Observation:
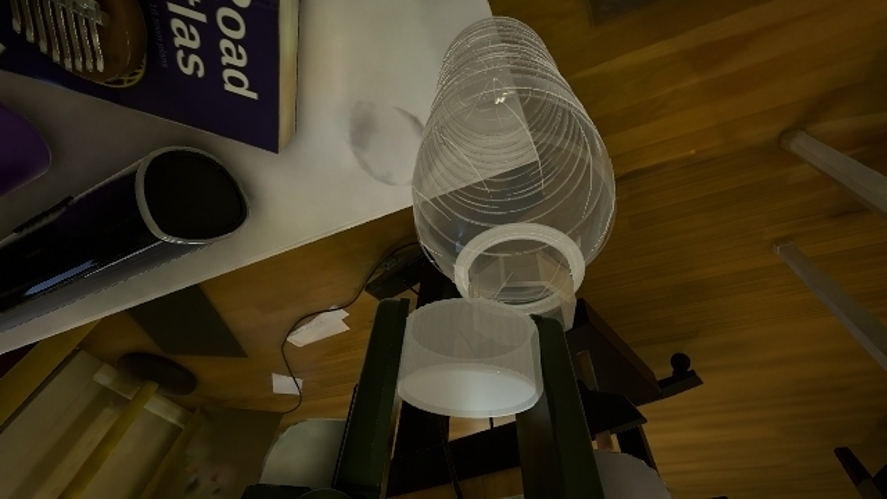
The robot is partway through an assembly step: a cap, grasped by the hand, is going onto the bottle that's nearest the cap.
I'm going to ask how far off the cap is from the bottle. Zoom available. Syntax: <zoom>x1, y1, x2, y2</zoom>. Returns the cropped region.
<zoom>290, 159, 630, 499</zoom>
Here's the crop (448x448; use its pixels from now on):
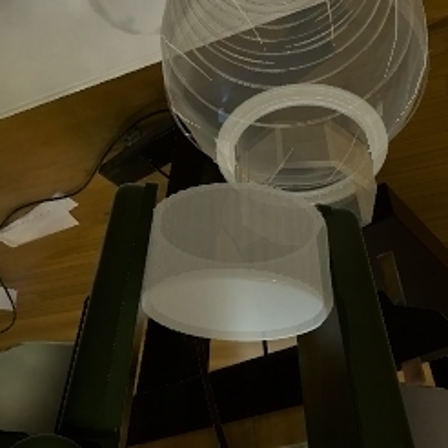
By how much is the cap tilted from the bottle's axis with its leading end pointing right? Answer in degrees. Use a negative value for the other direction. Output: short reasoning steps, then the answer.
Leading end at (235, 230)
10 mm back along its center line: (235, 290)
If it were straight, that would be at (235, 285)
The difference has a component of 0.5 px left
At about 6.62 px/mm, that's 0.5 / 6.62 = 0.1 mm
Its tail end leans asin(0.1 / 10) = 1° that way, so its leading end points right
So: 1
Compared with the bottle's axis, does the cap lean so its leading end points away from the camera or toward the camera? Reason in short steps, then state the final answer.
If it were straight, the cap would be seen about 54° from end-on
It's seen about 62° from end-on
Its tail end leans 62 - 54 = 8° away from the camera, so its leading end points toward the camera
So: toward
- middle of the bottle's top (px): (306, 207)
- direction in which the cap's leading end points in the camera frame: [0.05, -0.76, 0.65]
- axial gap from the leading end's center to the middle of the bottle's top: 4.7 mm
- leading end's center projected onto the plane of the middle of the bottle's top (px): (236, 207)
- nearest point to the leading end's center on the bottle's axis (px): (309, 230)
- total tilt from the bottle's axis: 9°
